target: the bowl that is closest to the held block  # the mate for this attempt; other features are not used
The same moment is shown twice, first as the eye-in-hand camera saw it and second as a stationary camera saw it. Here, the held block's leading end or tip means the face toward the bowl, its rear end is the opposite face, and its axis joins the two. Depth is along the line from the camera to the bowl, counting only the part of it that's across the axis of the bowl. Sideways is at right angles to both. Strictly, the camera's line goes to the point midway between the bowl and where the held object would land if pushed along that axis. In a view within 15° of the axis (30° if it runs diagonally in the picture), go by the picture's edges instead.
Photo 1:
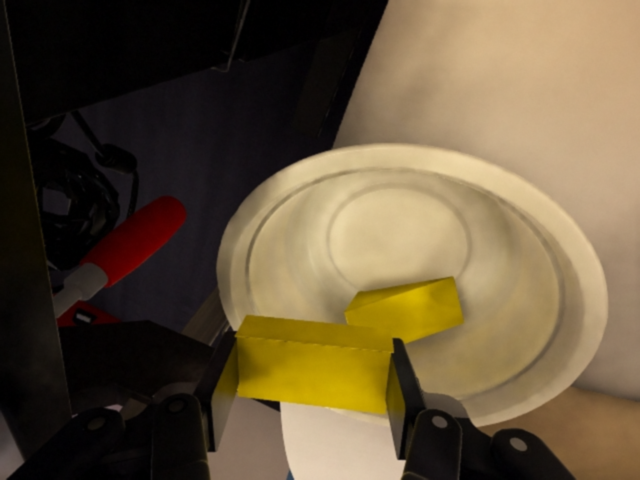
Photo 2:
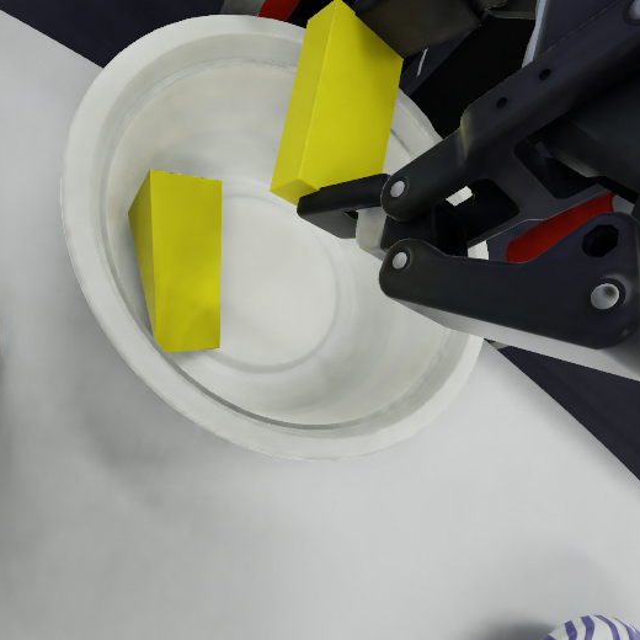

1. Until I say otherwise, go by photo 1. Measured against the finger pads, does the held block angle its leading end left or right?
right

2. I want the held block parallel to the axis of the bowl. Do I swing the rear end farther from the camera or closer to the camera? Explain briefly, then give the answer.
If it were straight, the held block would be seen about 53° from end-on
It's seen about 39° from end-on
Its rear end leans 53 - 39 = 14° closer to the camera, so its leading end points farther from the camera
Answer: farther

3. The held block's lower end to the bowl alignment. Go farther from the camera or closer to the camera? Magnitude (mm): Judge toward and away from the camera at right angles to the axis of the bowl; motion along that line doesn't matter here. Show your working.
Photo 1: leading end at (316, 351), bowl at (384, 325)
Photo 2: leading end at (325, 128), bowl at (320, 226)
Let g be the gap along the axis, d the offset away from photo 1's camera, and s the offset to the right in photo 1
s ≈ -25.4 mm
In photo 1 it looks 15.5 mm out along the axis: 0.73 g + 0.68 d + 0.08 s = 15.5
In photo 2 it looks 21.2 mm out along the axis: 0.61 g - 0.39 d - 0.69 s = 21.2
Solving: g = 13.3 mm, d = 11.5 mm
Answer: 11.5 mm closer

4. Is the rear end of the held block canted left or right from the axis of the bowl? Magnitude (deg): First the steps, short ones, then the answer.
Leading end at (316, 351)
10 mm back along its center line: (313, 367)
If it were straight, that would be at (309, 371)
The difference has a component of 2.8 px right
At about 2.52 px/mm, that's 2.8 / 2.52 = 1.1 mm
Its rear end leans asin(1.1 / 10) = 6° that way, so its leading end points left
Answer: 6 degrees right

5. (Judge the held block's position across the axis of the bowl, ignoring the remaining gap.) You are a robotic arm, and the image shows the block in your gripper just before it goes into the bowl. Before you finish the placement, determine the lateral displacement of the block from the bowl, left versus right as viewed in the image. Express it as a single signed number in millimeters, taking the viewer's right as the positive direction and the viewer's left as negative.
-25.4 mm

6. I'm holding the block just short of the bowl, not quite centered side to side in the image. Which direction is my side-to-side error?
Leftward.
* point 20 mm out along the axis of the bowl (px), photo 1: (379, 364)
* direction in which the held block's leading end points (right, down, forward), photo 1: [0.11, -0.35, 0.93]
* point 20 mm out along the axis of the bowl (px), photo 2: (350, 200)
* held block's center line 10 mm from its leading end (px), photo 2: (345, 117)
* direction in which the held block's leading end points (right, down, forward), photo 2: [-0.67, 0.02, 0.74]
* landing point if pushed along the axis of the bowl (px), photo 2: (306, 149)
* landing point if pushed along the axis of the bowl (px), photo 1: (323, 327)
